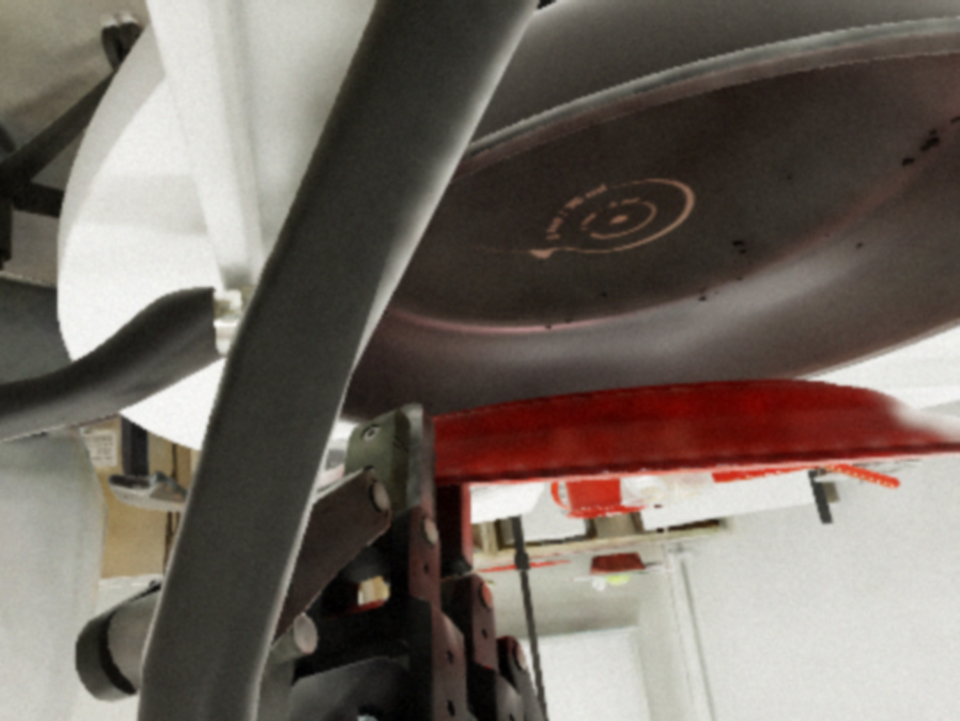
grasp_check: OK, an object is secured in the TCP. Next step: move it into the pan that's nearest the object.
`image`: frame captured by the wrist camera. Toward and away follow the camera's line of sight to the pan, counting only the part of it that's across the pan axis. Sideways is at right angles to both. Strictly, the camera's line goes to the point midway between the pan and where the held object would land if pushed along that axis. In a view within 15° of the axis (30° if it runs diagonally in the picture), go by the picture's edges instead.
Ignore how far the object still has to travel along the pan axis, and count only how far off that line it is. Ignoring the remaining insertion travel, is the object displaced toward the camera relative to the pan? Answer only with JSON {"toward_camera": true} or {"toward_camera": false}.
{"toward_camera": true}
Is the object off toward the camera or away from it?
toward
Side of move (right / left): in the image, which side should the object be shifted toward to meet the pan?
Right
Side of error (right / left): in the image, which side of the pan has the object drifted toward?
Left
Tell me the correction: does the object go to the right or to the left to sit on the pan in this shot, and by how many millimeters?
To the right, 16.4 millimeters
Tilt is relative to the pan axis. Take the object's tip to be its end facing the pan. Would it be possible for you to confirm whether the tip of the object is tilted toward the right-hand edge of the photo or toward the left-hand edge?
It is tilted toward the right-hand edge.
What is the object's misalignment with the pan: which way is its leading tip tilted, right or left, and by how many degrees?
Right, 5 degrees
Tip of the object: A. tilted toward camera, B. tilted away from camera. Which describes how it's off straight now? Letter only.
A
